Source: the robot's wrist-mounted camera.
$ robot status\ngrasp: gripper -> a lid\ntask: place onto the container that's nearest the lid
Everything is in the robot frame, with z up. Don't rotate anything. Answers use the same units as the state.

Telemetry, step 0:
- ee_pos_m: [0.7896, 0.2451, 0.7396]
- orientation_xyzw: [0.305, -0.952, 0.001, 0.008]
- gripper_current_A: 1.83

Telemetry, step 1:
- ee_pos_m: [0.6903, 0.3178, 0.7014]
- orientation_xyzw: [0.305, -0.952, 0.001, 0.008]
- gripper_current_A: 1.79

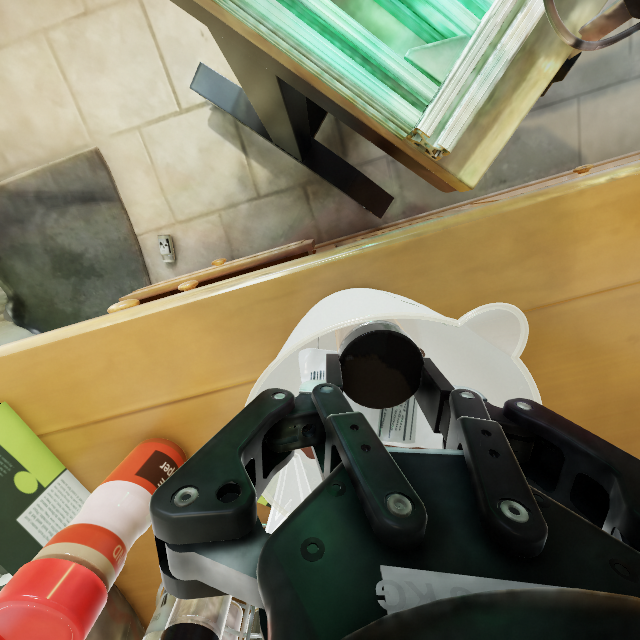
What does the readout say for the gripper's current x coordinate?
0.6903

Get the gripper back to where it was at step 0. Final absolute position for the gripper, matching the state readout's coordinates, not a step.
[0.7896, 0.2451, 0.7396]

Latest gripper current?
1.79 A
